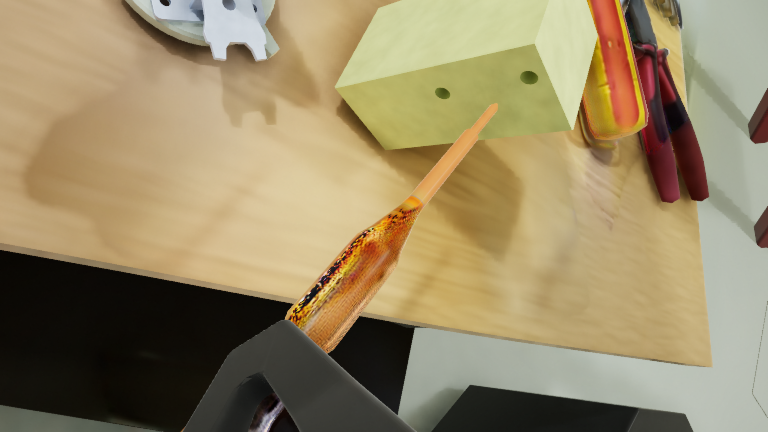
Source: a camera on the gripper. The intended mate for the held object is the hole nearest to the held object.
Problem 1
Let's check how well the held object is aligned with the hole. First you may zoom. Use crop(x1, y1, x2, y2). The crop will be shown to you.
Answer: crop(380, 20, 570, 210)
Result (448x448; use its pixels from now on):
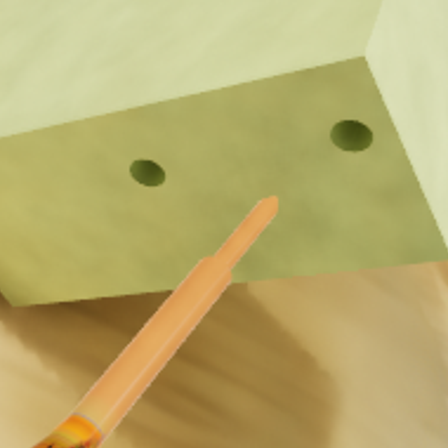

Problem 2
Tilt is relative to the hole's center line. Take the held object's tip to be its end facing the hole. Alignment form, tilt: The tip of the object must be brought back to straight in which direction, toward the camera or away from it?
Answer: The tip must be brought back 5° toward the camera.

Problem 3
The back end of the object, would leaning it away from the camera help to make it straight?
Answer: Yes

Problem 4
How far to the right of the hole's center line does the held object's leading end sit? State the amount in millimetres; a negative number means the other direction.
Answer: -6.4

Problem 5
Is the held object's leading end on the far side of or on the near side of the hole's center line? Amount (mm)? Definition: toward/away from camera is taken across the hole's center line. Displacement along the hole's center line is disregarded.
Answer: Far side, 2.0 mm
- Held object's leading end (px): (275, 198)
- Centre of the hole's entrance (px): (351, 136)
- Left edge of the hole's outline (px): (330, 130)
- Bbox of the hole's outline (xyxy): [329, 119, 373, 152]
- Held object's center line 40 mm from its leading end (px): (99, 410)
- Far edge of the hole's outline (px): (345, 151)
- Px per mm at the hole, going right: 8.1
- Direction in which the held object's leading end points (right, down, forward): [0.58, -0.68, 0.45]
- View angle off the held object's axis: 46°
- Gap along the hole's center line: 11.4 mm
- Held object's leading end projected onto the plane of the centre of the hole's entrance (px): (298, 133)
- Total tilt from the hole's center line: 15°
